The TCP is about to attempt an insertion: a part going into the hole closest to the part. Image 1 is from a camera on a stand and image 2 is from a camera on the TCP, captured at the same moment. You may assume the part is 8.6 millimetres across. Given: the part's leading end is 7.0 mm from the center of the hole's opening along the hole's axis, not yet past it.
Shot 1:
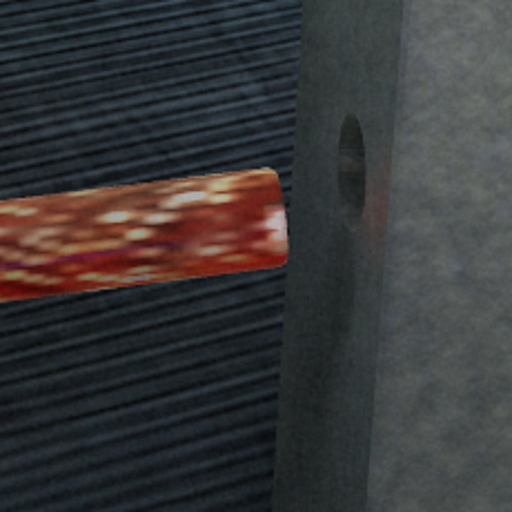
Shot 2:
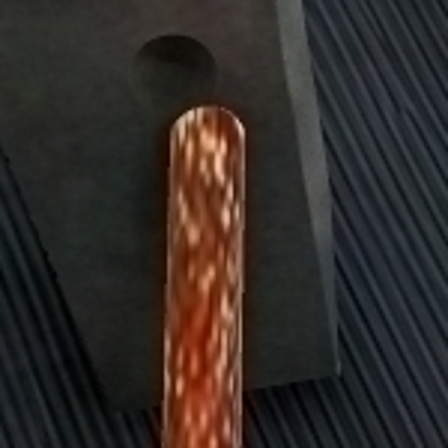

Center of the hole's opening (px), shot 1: (351, 172)
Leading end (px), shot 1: (280, 216)
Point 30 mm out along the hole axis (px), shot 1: (10, 177)
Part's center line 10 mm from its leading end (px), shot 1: (165, 230)
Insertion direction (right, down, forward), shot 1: [0.98, -0.01, 0.19]
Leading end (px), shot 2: (207, 132)
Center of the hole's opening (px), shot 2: (172, 76)
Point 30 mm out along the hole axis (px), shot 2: (172, 275)
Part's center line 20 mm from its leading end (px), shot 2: (204, 283)
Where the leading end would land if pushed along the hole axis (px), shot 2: (207, 88)
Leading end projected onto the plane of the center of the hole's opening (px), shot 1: (358, 214)

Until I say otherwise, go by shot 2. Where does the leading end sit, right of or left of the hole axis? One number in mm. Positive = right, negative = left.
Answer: 4

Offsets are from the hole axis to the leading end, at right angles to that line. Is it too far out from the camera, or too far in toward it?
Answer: Too far out from the camera, 2 mm.

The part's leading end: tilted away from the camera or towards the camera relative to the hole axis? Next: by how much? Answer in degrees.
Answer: Towards, 8 degrees

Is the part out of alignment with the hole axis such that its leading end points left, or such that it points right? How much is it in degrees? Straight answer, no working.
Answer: Right, 1 degree

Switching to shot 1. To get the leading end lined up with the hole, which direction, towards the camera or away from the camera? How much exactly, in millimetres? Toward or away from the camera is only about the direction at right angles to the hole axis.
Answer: Away, 2 mm
